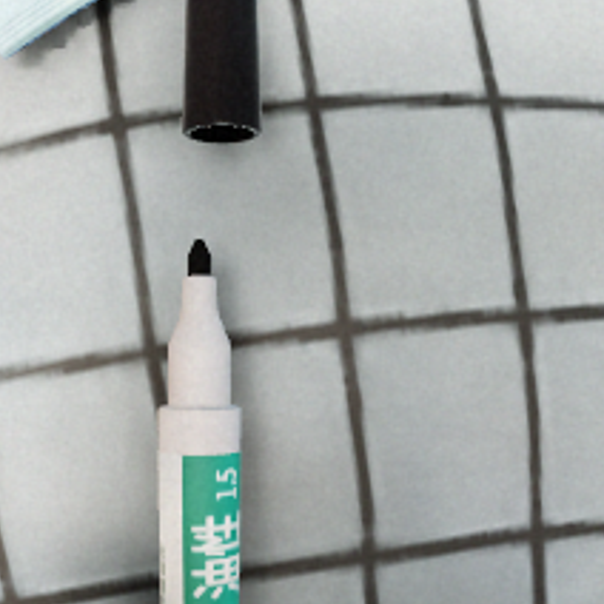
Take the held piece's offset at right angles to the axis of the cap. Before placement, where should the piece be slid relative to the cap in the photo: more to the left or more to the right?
It should be slid more to the right.
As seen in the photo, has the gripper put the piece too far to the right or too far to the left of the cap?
It has put it too far to the left.
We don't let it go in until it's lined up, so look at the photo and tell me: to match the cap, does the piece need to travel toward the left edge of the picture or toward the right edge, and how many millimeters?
Toward the right edge, 4.3 mm
